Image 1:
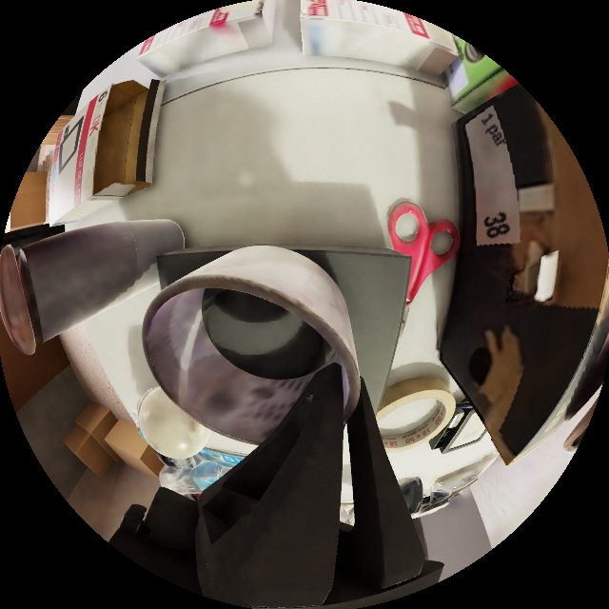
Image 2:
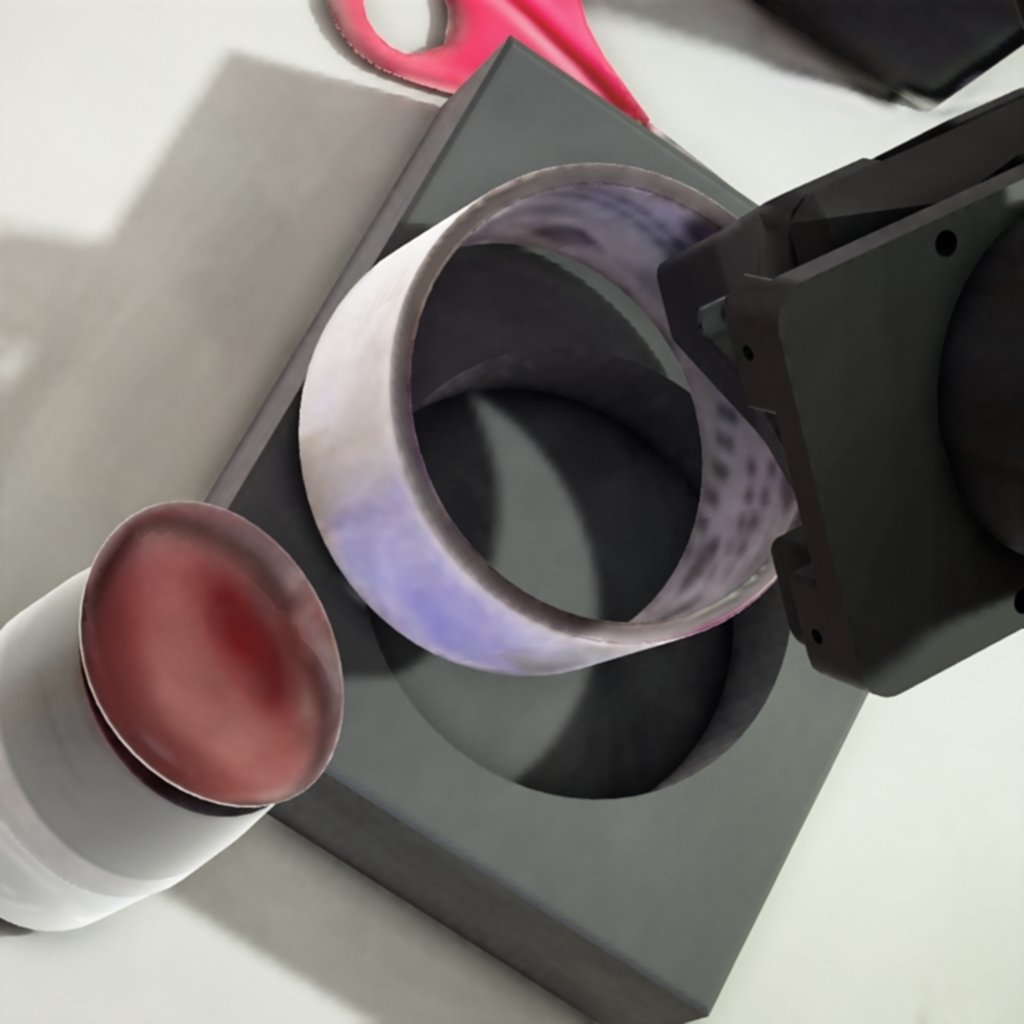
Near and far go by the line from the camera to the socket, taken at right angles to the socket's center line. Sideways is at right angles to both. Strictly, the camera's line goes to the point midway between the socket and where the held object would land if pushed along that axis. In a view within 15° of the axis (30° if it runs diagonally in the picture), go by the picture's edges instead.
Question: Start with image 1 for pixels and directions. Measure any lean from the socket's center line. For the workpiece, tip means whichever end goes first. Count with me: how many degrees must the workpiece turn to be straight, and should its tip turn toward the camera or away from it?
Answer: 5.5 degrees, away from the camera.
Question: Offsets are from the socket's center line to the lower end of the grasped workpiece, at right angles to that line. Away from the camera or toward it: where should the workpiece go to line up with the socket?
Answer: Away from it
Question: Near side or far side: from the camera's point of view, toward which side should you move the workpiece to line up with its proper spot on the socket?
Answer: Far side
